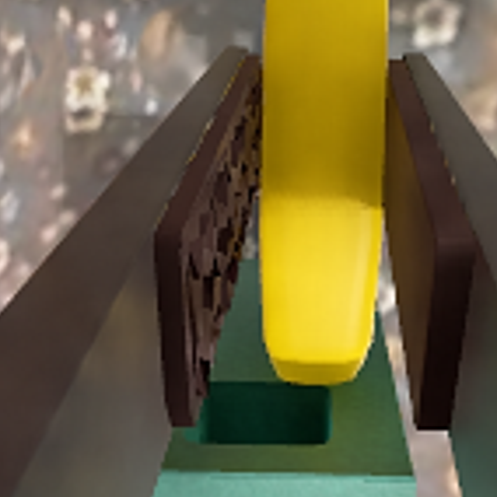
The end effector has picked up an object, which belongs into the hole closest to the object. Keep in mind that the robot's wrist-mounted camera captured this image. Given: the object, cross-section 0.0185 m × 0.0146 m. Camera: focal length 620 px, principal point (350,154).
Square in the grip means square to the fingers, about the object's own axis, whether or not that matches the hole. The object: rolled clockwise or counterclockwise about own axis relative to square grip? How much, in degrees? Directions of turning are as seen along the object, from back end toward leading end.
2° counterclockwise
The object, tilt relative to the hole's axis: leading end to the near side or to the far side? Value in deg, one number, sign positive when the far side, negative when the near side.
-2
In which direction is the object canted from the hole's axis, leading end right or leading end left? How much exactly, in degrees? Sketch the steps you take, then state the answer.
Leading end at (316,368)
50 mm back along its center line: (325,54)
If it were straight, that would be at (331,54)
The difference has a component of 5.2 px left
At about 6.65 px/mm, that's 5.2 / 6.65 = 0.8 mm
Its back end leans asin(0.8 / 50) = 1° that way, so its leading end points right
Answer: 1° right
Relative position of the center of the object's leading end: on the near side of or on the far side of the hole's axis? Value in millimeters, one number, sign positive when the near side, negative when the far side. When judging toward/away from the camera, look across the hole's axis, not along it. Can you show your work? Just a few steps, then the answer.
Leading end at (316,368), hole at (262,410)
Gap along the axis ≈ 2.2 mm
Pushed straight in, it lands at (316,381)
Its miss has a component of 29.5 px to the far side
Scale that way ≈ 3.45 px/mm
Offset = 29.5 / 3.45 = 8.6 mm
Answer: -8.6
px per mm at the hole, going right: 6.9
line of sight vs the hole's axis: 59°
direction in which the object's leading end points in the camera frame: [-0.03, 0.99, 0.12]
